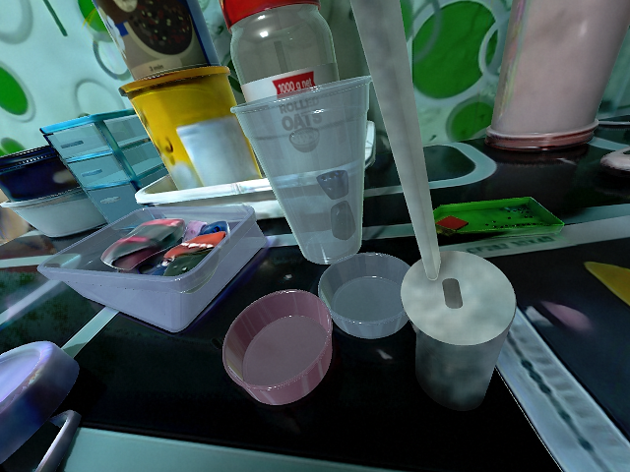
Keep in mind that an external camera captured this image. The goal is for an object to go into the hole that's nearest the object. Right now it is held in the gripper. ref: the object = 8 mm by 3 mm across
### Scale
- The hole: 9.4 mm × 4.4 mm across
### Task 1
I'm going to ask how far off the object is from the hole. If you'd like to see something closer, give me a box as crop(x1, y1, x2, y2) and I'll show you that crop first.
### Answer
crop(380, 210, 500, 330)
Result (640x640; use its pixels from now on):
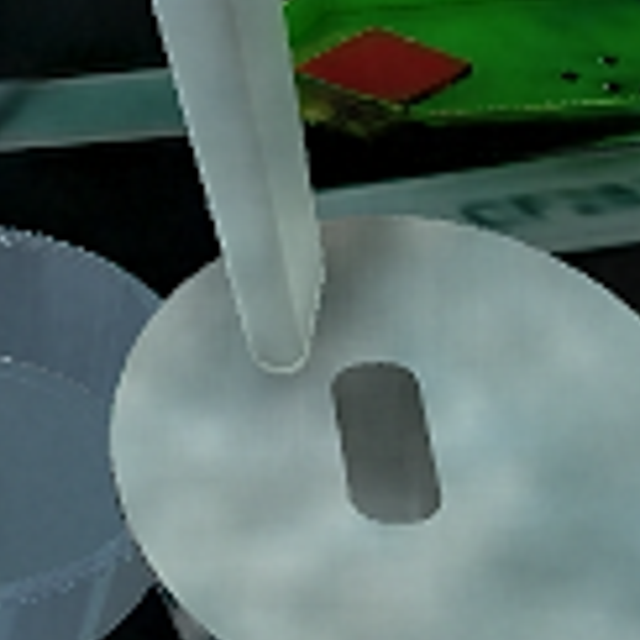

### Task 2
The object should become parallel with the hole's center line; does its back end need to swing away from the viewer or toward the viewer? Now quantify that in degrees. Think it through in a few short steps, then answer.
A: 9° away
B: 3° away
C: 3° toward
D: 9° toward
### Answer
Leading end at (288, 311)
20 mm back along its center line: (251, 140)
If it were straight, that would be at (248, 123)
The difference has a component of 16.1 px toward the viewer
At about 16.75 px/mm, that's 16.1 / 16.75 = 1.0 mm
Its back end leans asin(1.0 / 20) = 3° that way, so its leading end points away from the viewer
Answer: B

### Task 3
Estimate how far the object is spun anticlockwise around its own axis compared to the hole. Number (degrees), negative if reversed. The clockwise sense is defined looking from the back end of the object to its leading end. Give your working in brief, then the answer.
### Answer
Across its leading end, its midline runs from (261, 307) to (315, 316)
Matched to the hole, that would run from (260, 314) to (315, 309)
So it's rolled about 17° clockwise
Answer: -17

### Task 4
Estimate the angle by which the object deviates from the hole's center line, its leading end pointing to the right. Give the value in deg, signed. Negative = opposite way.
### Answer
0

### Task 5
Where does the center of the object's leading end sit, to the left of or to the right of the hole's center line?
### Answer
left

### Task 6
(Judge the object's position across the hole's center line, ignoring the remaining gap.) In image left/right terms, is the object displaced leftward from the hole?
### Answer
Yes

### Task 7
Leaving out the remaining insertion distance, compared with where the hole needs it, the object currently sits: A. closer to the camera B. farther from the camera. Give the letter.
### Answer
B

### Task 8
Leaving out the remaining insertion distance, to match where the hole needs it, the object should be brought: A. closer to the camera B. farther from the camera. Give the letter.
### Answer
A

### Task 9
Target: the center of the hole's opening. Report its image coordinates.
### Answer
(384, 440)

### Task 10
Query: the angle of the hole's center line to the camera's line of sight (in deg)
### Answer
23°

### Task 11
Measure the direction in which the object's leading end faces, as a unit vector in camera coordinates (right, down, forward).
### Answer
[0.45, 0.52, 0.73]

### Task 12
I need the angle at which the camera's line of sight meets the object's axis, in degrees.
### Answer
25°

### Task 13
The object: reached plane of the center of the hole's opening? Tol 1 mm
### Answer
yes

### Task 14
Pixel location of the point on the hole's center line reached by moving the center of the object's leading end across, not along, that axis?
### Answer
(384, 437)

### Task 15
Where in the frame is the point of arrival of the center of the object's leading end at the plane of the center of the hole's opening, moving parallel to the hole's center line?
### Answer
(288, 315)
